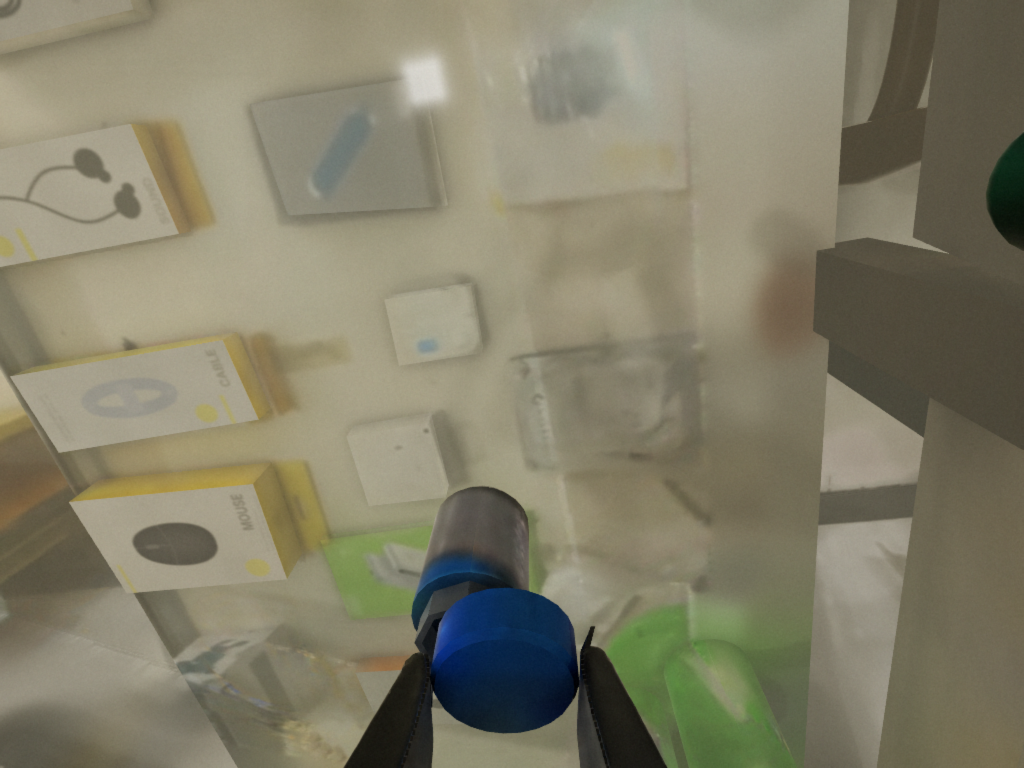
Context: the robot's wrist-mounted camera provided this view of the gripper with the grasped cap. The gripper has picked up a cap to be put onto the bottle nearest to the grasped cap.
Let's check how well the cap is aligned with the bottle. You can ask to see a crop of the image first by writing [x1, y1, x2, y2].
[390, 430, 670, 710]
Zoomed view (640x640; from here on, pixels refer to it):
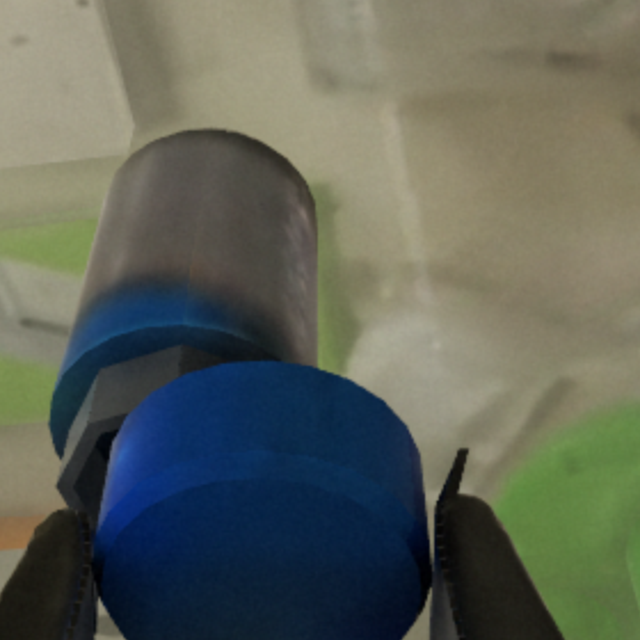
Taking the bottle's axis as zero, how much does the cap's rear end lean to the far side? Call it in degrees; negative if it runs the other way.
1
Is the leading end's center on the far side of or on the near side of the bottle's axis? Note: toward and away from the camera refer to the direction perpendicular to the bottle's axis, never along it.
Near side
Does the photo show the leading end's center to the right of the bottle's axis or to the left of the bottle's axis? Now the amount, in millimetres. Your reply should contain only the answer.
7.5 mm right
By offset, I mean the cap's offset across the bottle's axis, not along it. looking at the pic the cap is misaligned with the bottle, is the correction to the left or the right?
to the left
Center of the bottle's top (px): [174, 492]
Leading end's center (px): [265, 478]
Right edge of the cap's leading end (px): [422, 490]
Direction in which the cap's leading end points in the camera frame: [0.02, -0.41, 0.91]
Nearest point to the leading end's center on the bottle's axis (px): [170, 523]
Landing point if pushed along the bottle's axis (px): [266, 448]
